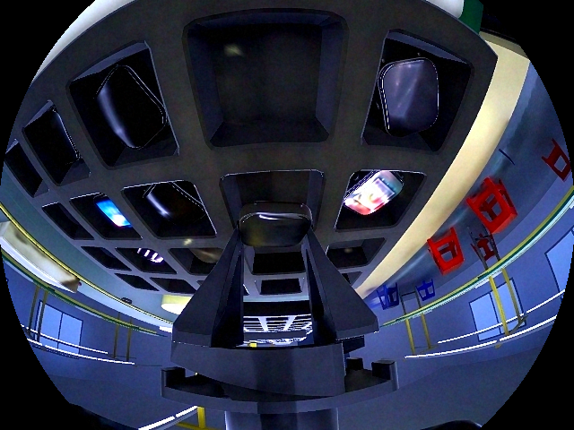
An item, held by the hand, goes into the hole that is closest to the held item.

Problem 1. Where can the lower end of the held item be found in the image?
(273, 217)

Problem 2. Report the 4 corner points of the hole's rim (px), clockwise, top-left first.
(216, 175), (327, 169), (314, 234), (237, 238)

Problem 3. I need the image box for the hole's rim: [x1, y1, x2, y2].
[216, 169, 327, 238]

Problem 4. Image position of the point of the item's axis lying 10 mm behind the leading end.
(273, 232)

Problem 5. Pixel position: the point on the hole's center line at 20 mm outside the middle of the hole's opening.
(275, 235)

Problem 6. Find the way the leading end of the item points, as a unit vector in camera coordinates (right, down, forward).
[-0.06, -0.88, 0.47]

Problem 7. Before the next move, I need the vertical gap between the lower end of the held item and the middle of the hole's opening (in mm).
7

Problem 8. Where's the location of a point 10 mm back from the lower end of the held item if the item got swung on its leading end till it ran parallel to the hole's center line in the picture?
(273, 230)

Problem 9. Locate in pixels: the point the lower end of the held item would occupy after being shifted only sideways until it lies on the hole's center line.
(274, 217)

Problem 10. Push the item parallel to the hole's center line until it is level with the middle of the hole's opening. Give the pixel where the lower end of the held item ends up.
(272, 209)

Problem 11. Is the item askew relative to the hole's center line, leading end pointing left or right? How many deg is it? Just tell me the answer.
0°

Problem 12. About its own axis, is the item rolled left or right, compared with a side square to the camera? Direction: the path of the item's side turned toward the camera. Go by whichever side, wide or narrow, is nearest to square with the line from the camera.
right

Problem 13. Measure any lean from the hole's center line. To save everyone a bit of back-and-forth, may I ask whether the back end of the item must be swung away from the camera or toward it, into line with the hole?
Toward

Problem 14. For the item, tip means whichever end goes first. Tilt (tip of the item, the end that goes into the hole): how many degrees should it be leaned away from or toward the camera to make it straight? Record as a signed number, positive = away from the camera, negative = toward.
10°
